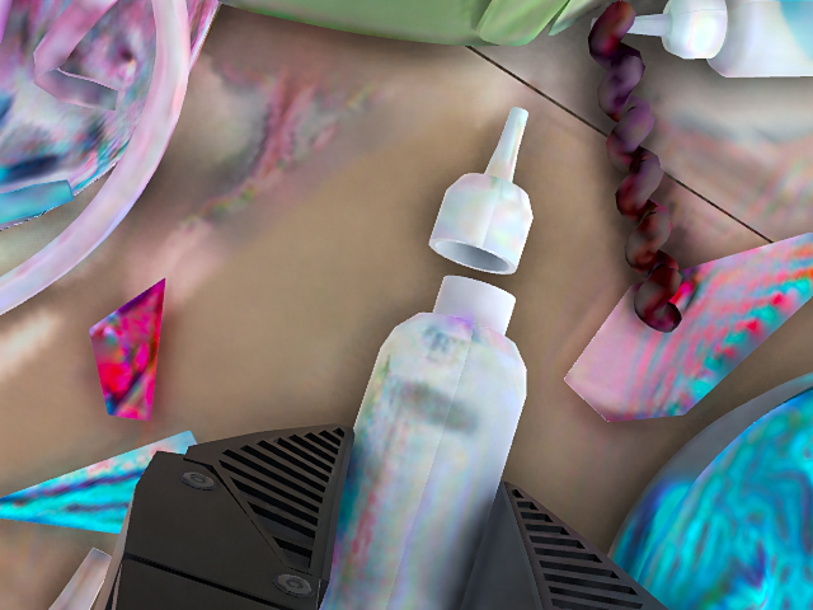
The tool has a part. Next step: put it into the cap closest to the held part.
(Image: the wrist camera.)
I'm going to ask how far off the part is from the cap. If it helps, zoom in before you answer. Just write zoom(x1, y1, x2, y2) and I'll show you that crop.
zoom(220, 120, 670, 570)
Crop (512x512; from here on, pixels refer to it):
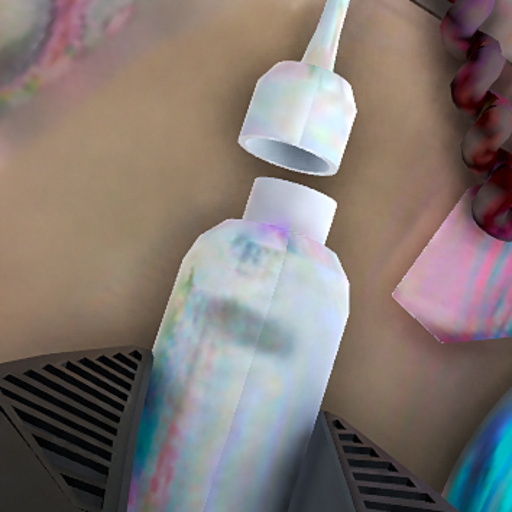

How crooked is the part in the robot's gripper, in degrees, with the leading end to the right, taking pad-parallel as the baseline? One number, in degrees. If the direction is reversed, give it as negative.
-1

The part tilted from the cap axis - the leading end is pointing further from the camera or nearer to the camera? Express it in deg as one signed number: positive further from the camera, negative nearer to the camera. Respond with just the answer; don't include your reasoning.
-2

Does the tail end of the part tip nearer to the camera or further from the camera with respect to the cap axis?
further

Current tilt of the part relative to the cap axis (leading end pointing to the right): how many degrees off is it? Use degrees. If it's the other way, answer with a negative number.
0

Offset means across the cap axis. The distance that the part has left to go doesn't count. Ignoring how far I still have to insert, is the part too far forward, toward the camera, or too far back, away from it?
It's too far forward.

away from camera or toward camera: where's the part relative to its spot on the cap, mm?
toward camera, 7 mm

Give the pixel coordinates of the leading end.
(295, 192)

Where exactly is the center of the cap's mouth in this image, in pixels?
(287, 155)

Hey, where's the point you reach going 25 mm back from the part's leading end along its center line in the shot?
(253, 323)

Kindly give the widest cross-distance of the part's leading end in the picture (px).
85

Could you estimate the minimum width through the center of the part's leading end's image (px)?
16

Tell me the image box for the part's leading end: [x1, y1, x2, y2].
[255, 176, 336, 207]

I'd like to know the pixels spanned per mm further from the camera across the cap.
1.3

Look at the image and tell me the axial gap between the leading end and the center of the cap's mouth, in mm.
8

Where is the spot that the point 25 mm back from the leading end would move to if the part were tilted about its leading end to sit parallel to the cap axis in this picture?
(253, 323)

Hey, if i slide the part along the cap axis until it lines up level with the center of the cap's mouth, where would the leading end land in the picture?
(309, 151)

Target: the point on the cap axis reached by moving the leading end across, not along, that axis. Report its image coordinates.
(274, 194)
